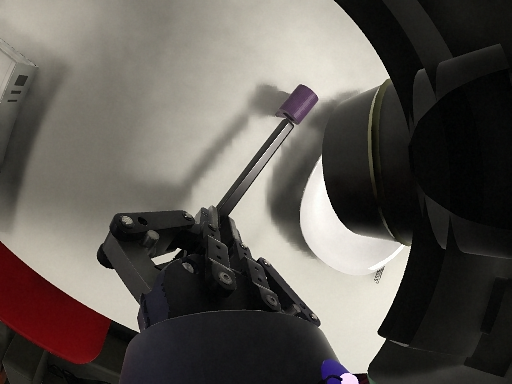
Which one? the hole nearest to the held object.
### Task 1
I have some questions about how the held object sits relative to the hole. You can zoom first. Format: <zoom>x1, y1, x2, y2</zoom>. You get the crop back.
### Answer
<zoom>240, 90, 340, 190</zoom>
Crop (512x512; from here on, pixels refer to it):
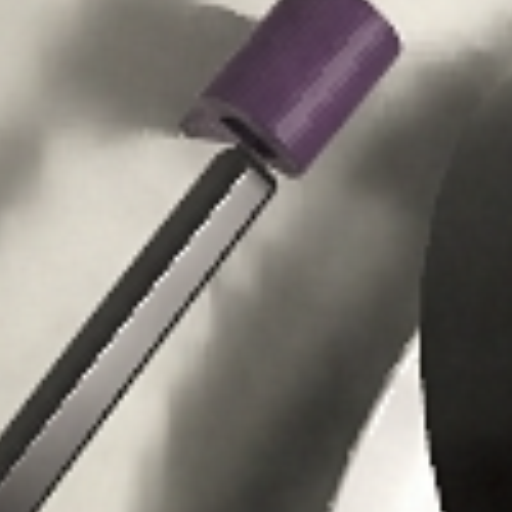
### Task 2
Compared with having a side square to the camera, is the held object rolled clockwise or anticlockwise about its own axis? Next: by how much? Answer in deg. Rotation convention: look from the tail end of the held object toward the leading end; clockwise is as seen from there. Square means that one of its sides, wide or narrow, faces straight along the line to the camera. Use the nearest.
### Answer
Hard to tell from this view: probably between 54.0° clockwise and 14.0° clockwise. A closer look or another angle would help.
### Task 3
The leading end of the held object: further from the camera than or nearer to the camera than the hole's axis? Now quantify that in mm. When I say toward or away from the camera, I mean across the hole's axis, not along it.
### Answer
Can't tell exactly from this view: somewhere between 12.0 mm nearer and 5.0 mm further. A closer look or another angle would help.
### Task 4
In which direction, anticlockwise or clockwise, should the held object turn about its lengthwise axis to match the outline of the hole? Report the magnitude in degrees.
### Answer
Can't tell exactly from this view: somewhere between 2.0° clockwise and 39.0° anticlockwise. I'd look again from closer, or from another side.
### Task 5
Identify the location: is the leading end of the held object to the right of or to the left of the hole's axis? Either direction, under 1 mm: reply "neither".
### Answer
right
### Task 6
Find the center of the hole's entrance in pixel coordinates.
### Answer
(249, 137)
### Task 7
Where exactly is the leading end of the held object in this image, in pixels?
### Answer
(256, 159)
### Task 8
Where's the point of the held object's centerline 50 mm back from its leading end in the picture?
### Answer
(68, 402)
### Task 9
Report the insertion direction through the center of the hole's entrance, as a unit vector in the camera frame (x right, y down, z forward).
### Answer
[0.62, -0.78, -0.12]
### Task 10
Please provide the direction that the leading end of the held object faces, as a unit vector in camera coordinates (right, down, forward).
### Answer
[0.61, -0.79, -0.06]
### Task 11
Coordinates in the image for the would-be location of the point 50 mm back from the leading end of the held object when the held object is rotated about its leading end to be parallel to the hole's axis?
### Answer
(64, 398)
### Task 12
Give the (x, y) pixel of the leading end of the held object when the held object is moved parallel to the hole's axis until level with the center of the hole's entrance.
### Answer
(271, 141)
